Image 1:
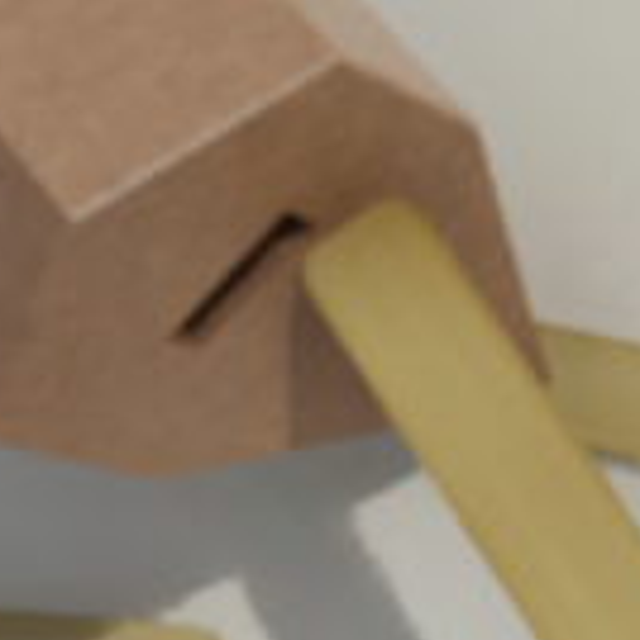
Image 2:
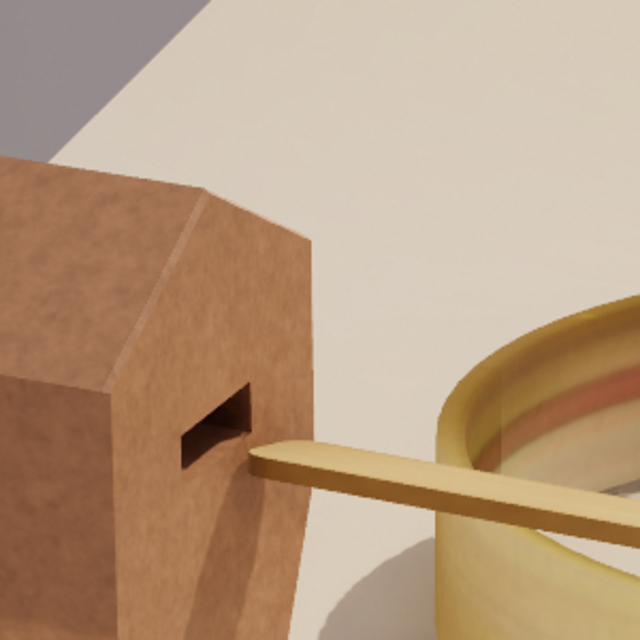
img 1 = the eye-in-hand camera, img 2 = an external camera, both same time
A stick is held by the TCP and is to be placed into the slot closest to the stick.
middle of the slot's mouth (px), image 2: (216, 434)
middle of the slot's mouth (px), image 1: (242, 282)
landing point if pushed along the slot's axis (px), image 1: (342, 221)
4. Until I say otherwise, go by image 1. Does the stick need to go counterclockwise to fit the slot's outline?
Yes
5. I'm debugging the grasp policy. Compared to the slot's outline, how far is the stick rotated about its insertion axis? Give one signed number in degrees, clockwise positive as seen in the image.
13°
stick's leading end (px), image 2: (266, 455)
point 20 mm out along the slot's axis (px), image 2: (450, 475)
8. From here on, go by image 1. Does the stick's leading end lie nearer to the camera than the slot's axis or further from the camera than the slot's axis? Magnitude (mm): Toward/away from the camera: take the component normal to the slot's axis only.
further, 2.5 mm
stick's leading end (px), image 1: (349, 228)
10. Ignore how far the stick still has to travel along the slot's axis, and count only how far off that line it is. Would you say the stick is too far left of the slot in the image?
No
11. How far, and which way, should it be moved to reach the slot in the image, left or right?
8.0 mm left
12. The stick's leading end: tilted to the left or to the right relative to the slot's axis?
right
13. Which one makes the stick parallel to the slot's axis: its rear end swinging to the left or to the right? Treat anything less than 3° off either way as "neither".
right
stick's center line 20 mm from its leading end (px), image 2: (485, 495)
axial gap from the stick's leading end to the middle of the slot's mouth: 0.8 mm
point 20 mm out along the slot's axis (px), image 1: (414, 486)
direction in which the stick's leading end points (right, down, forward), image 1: [-0.54, -0.72, 0.44]
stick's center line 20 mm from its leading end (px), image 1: (496, 446)
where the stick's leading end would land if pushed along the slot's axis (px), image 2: (257, 453)
